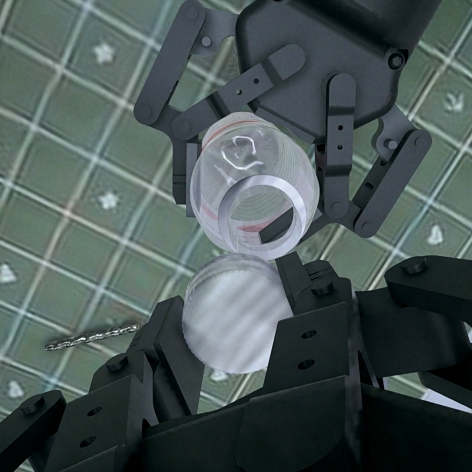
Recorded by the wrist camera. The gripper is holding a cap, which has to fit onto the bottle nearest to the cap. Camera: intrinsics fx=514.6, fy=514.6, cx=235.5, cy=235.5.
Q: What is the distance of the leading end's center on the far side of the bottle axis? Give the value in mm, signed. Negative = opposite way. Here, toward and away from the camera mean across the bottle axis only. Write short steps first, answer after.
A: Leading end at (237, 301), bottle at (262, 218)
Gap along the axis ≈ 43.6 mm
Pushed straight on, it lands at (233, 255)
Its miss has a component of 30.7 px farther from the camera
Scale that way ≈ 2.53 px/mm
Offset = 30.7 / 2.53 = 12.1 mm
Answer: 12.1
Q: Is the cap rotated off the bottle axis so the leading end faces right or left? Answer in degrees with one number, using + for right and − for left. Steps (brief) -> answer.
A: Leading end at (237, 301)
10 mm back along its center line: (238, 315)
If it were straight, that would be at (238, 315)
The difference has a component of 0.0 px right
At about 3.54 px/mm, that's 0.0 / 3.54 = 0.0 mm
Its rear end leans asin(0.0 / 10) = 0° that way
Answer: 0
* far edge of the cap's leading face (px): (245, 347)
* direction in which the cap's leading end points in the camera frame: [-0.03, -0.28, 0.96]
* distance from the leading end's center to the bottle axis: 17.8 mm
